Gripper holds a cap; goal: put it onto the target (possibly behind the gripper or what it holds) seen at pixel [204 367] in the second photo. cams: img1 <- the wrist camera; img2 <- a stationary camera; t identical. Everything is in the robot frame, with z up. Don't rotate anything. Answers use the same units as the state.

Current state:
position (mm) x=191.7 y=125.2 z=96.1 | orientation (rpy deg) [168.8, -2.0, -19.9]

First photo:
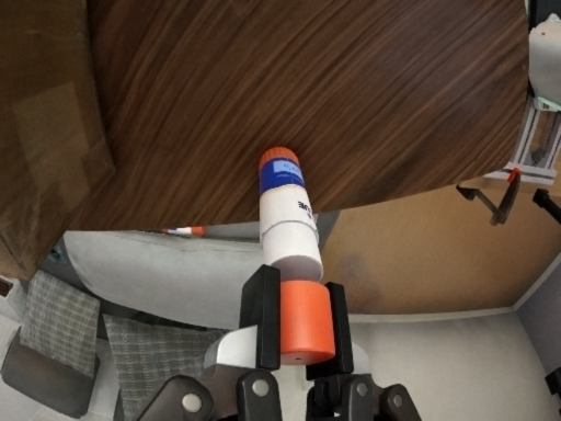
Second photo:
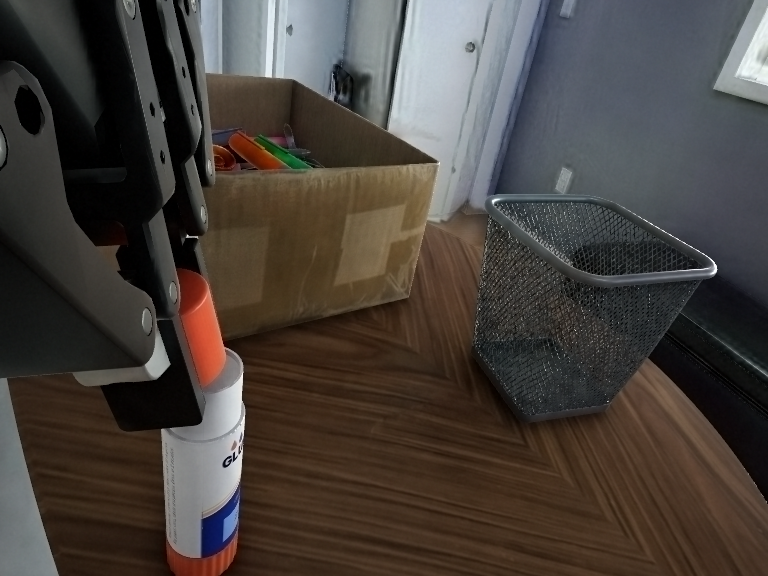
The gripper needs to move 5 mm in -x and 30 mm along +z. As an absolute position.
x=186.7 y=125.2 z=126.1
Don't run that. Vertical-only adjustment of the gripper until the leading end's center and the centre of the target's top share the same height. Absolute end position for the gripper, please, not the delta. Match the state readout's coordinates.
x=191.7 y=125.2 z=92.0
